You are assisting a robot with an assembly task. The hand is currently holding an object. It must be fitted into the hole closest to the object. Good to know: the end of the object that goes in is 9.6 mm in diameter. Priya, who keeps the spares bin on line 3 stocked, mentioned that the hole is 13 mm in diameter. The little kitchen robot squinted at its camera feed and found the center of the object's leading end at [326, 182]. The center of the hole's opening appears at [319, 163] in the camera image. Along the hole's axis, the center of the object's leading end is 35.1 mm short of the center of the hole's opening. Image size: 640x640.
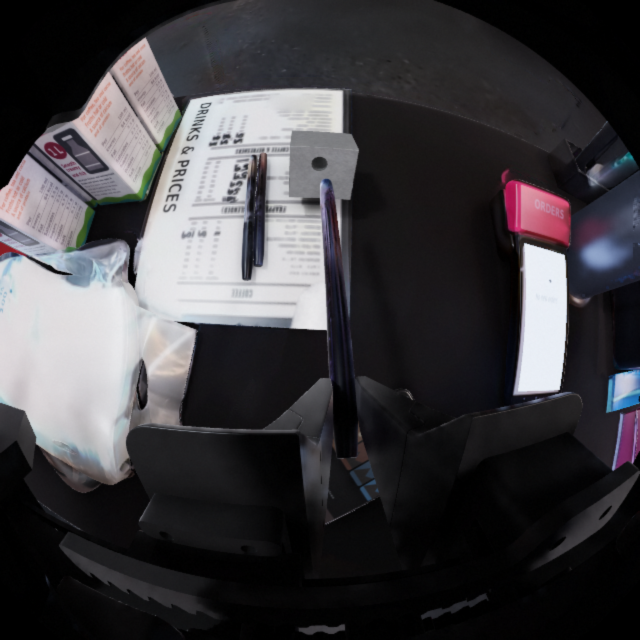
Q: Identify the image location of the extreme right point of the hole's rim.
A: [327, 163]

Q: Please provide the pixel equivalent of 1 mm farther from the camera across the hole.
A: 1.1

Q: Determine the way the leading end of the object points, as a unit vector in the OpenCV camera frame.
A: [-0.04, -0.87, 0.49]

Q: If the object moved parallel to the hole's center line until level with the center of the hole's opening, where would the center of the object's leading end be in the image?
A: [323, 162]

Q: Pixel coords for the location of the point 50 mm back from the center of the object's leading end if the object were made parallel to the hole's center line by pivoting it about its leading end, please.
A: [331, 224]

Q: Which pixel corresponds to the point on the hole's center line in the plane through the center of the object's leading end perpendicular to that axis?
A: [321, 184]

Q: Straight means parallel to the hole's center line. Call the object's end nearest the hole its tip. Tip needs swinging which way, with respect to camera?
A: Away from the camera.

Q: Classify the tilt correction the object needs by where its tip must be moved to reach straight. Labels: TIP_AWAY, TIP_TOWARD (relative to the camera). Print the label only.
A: TIP_AWAY

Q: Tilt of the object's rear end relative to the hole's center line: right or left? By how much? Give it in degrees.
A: Left, 1 deg

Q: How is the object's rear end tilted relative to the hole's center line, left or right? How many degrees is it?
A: Left, 1 deg
